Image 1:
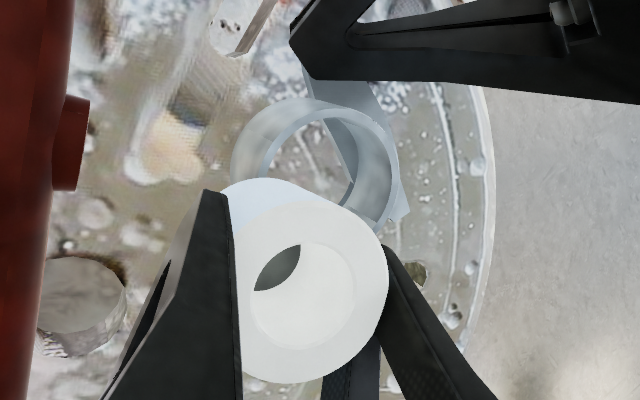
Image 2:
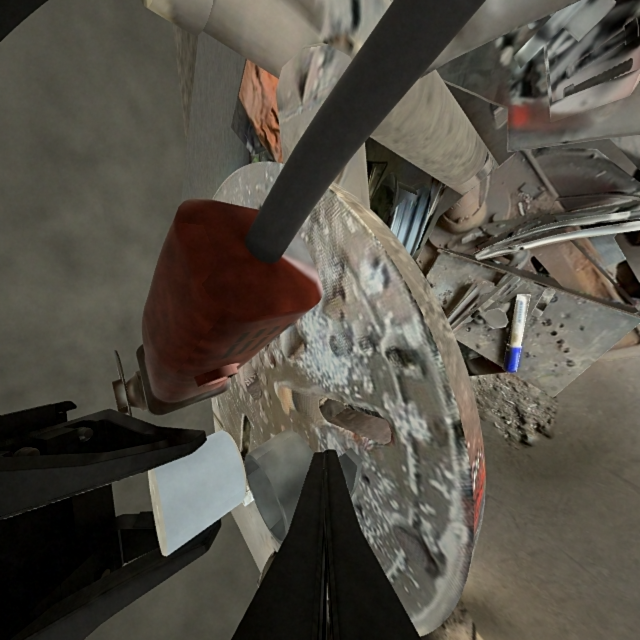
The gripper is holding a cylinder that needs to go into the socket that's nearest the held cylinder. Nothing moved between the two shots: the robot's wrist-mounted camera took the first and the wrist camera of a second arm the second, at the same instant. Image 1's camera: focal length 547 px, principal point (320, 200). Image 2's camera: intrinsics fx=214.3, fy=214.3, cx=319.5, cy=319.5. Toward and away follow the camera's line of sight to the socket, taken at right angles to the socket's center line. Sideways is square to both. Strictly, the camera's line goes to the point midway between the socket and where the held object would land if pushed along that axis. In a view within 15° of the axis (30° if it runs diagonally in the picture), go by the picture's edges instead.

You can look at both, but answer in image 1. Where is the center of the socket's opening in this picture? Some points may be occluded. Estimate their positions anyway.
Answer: (331, 187)
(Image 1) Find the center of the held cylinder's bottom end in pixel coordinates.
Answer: (260, 250)
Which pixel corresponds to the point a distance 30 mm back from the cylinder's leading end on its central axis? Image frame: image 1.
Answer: (301, 292)
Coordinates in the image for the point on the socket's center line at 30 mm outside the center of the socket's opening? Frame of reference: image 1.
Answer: (394, 224)
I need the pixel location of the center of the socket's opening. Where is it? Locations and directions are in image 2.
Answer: (263, 497)
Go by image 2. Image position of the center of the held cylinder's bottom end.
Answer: (232, 463)
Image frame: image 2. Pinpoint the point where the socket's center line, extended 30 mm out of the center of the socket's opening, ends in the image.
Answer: (190, 558)
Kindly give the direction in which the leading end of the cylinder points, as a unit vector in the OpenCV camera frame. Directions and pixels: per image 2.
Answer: [0.71, -0.09, 0.70]
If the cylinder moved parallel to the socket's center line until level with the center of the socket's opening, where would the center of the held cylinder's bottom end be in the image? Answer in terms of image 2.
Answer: (241, 457)
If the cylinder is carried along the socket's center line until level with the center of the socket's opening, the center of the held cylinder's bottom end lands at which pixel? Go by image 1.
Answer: (254, 243)
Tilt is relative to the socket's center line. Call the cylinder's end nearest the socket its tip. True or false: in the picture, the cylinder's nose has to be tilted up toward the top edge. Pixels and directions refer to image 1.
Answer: True
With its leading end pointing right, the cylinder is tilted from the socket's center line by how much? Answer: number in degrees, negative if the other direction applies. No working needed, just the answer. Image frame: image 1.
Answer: 3
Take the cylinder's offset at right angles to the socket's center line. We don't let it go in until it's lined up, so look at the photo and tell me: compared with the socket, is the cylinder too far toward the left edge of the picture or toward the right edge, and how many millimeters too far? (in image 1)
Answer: Toward the left edge, 20.4 mm
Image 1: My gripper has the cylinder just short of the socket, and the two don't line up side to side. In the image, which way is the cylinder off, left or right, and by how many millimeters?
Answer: Left, 20.4 mm
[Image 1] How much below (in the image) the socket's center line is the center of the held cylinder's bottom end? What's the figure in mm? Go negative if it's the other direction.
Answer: 11.7
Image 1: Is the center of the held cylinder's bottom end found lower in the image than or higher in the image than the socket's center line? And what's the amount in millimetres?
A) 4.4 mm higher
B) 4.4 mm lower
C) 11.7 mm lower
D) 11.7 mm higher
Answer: C
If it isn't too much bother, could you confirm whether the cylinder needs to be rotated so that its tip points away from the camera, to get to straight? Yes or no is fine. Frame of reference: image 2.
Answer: No
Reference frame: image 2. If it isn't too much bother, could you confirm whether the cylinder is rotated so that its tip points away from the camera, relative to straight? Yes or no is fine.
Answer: Yes
